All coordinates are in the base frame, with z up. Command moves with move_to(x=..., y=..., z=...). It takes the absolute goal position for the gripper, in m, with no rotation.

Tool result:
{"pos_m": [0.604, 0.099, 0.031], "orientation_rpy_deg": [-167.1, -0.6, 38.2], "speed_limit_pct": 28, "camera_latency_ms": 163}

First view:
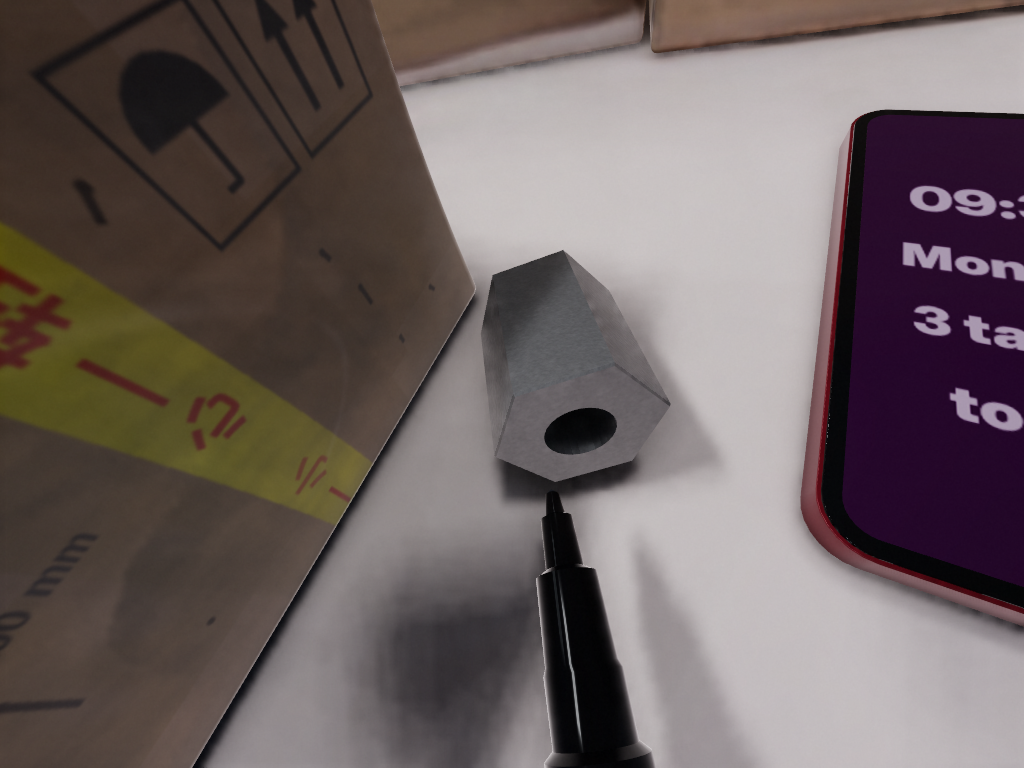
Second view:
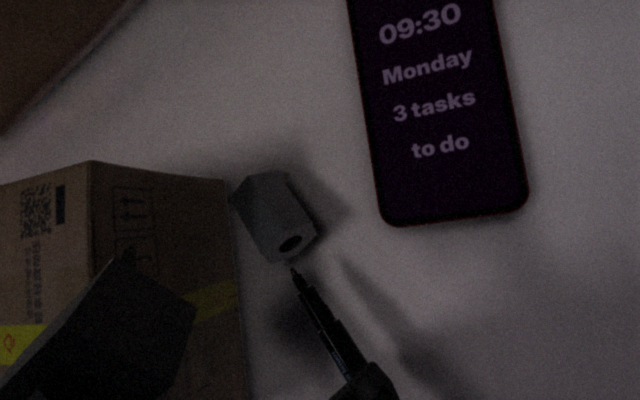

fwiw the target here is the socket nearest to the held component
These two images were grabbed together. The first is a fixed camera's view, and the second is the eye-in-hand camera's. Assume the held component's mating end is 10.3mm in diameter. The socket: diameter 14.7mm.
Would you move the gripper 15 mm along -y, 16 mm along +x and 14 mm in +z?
move_to(x=0.620, y=0.084, z=0.045)
